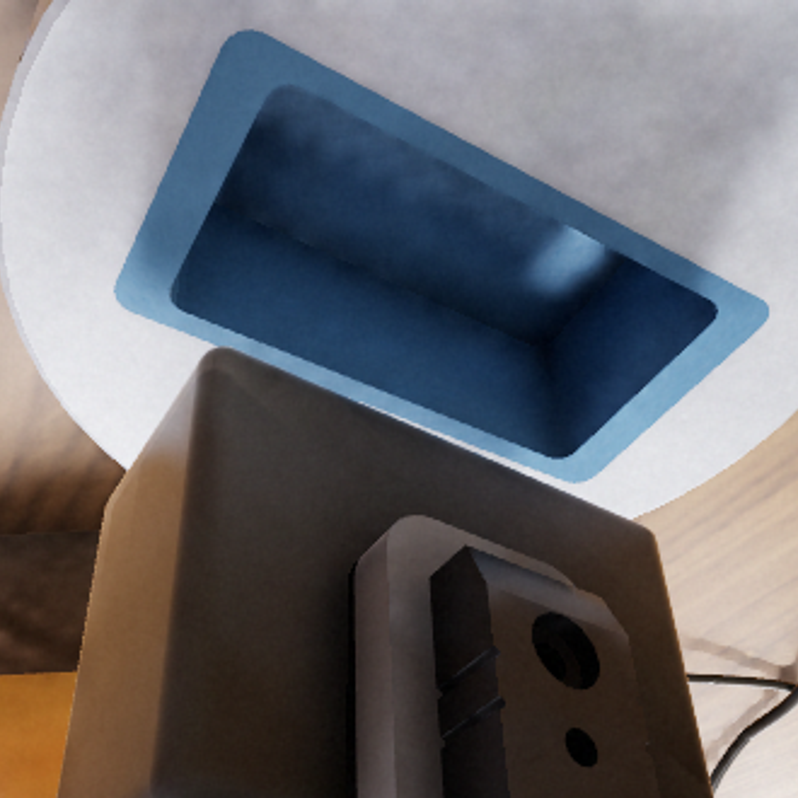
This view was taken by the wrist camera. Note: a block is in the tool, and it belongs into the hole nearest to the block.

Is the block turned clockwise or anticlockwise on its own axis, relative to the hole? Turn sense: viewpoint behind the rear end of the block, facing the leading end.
Clockwise

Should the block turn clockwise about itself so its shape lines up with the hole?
No

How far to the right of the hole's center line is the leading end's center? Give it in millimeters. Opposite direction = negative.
-9

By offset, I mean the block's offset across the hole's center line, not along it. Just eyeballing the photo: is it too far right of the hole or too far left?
It's too far left.

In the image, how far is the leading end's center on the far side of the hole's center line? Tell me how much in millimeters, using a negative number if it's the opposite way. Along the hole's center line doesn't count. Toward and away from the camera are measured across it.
11

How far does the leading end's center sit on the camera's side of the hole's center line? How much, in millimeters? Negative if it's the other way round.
-11
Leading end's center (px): (387, 512)
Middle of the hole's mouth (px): (447, 306)
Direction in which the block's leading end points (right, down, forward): [-0.01, -0.82, 0.57]
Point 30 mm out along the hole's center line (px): (469, 506)
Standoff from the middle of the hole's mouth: 21 mm
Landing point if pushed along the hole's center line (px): (381, 381)
